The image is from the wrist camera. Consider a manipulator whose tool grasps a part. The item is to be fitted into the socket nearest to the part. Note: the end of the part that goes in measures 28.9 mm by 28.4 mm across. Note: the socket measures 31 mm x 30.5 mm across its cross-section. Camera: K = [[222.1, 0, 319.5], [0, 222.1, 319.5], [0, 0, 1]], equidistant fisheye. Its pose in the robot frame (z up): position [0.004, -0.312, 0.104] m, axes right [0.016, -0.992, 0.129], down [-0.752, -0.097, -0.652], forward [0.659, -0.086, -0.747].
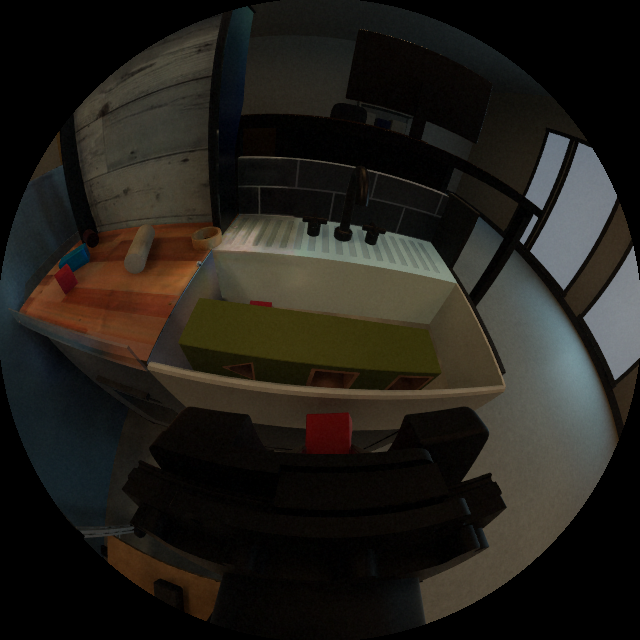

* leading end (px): (330, 417)
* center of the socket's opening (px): (330, 381)
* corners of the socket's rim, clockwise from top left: (315, 370), (355, 374), (344, 389), (309, 386)
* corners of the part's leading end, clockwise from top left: (306, 413), (348, 411), (352, 419), (315, 420)
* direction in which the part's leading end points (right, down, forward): [0.02, -0.80, 0.60]
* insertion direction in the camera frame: [0.02, -0.75, 0.66]

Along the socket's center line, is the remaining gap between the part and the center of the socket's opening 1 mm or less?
no
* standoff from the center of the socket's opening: 32.5 mm
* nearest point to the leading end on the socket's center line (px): (331, 419)
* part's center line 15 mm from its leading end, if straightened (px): (330, 436)
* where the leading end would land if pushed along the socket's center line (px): (330, 377)

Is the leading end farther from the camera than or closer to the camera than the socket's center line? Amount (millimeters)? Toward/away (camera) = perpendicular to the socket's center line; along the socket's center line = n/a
6.8 mm closer

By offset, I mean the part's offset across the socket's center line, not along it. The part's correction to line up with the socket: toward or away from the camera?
Away

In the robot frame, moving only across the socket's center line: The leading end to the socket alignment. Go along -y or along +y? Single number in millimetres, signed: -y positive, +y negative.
1.6

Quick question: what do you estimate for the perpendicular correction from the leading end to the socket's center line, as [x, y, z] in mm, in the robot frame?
[0.0, -1.6, -6.6]

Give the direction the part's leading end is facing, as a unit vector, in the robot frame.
[1.00, 0.01, 0.08]

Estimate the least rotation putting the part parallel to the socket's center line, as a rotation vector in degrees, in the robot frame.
[0, 4, 0]

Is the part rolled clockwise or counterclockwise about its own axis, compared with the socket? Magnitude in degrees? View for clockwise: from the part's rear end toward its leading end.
23° counterclockwise

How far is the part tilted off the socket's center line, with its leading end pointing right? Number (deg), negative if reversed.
0

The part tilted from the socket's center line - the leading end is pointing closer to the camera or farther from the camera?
closer

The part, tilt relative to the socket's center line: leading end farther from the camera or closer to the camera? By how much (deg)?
4° closer

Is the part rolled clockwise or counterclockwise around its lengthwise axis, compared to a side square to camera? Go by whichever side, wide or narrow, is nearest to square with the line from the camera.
counterclockwise
